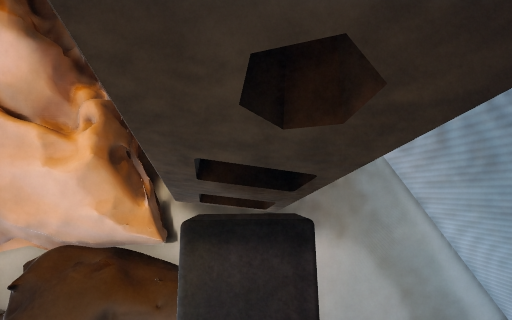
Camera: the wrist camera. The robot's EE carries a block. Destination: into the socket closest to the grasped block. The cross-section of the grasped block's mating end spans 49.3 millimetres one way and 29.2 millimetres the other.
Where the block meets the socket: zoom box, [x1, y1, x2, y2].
[150, 90, 380, 320]
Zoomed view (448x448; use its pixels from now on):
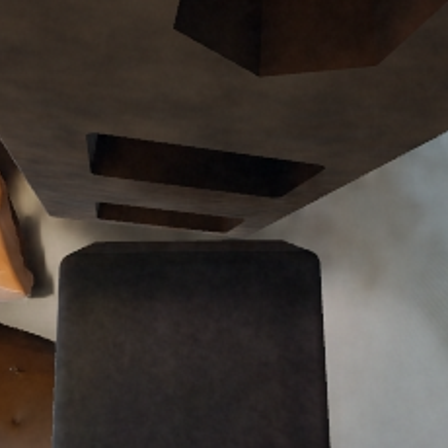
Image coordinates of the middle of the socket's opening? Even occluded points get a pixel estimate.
(198,170)
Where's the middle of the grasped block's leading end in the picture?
(190,244)
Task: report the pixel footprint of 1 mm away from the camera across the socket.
1.3
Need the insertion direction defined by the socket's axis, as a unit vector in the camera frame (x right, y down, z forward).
[0.08, -0.92, 0.37]
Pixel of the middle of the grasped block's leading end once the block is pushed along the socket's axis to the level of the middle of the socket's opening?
(197,168)
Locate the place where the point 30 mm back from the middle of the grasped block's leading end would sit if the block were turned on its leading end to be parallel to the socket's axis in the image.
(176,403)
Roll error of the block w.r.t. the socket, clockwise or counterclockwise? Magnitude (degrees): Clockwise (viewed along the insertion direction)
counterclockwise, 7.9 deg
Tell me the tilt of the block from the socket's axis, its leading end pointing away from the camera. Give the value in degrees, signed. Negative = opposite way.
-13.1
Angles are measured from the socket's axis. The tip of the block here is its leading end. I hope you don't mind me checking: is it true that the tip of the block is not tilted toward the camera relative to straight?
No
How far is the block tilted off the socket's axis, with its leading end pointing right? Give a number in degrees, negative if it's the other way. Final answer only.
-5.4
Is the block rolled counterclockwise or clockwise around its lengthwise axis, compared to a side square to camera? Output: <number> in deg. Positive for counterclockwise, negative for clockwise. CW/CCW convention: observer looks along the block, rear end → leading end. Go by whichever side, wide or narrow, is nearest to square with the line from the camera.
-1.2
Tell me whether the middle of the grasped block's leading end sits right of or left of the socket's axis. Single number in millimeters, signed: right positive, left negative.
0
